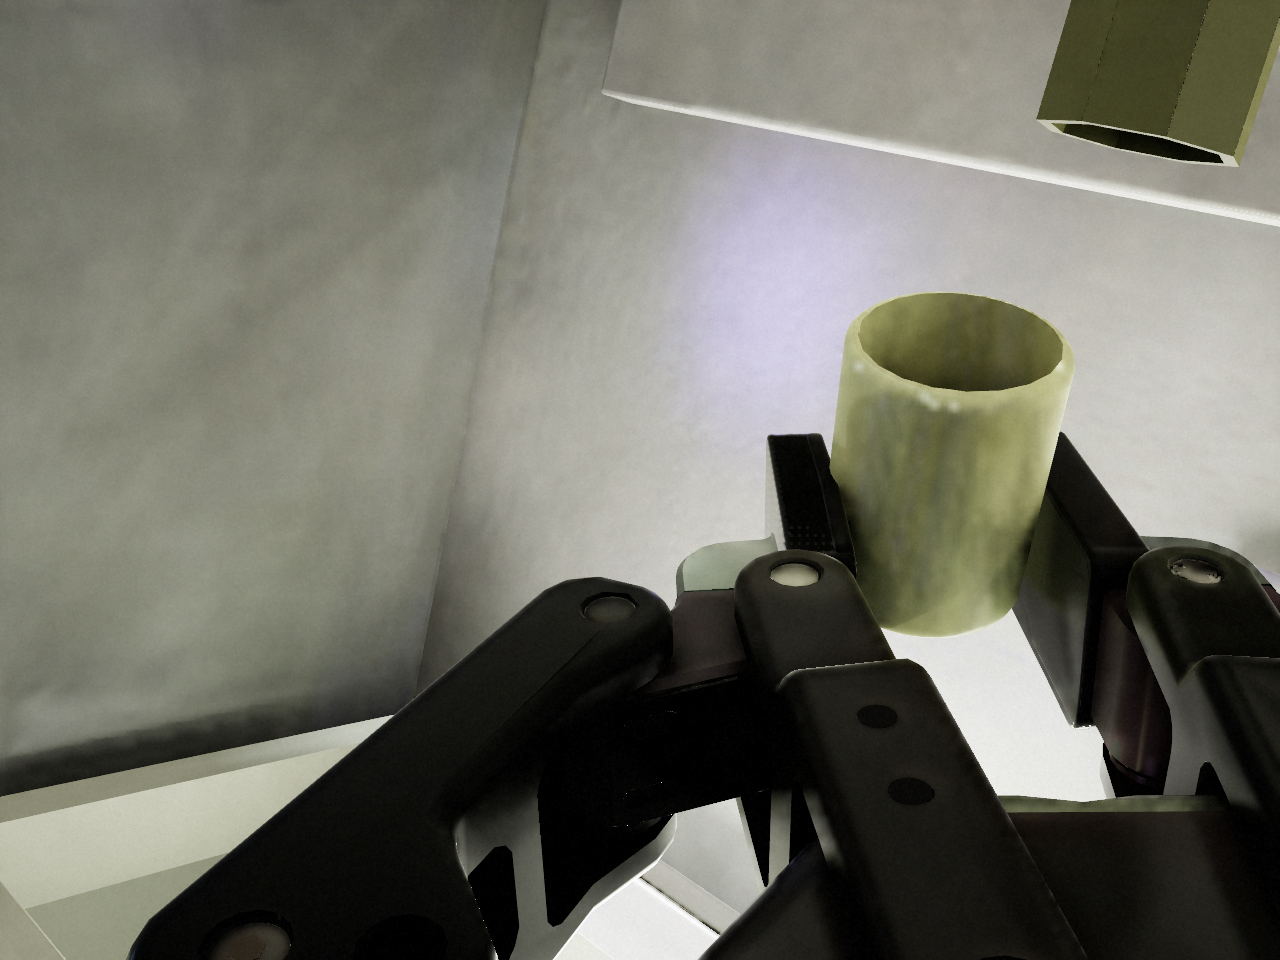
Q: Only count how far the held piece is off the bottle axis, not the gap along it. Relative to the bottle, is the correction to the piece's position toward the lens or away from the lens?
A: Toward the lens

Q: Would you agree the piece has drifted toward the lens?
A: No

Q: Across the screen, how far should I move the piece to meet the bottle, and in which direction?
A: 11.6 mm to the right

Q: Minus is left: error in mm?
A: -11.6 mm

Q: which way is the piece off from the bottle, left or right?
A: left

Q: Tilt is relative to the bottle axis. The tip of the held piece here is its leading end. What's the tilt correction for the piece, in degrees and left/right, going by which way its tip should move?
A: 6° right

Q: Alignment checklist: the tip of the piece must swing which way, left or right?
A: right

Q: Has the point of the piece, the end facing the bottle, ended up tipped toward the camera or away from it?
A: Toward the camera
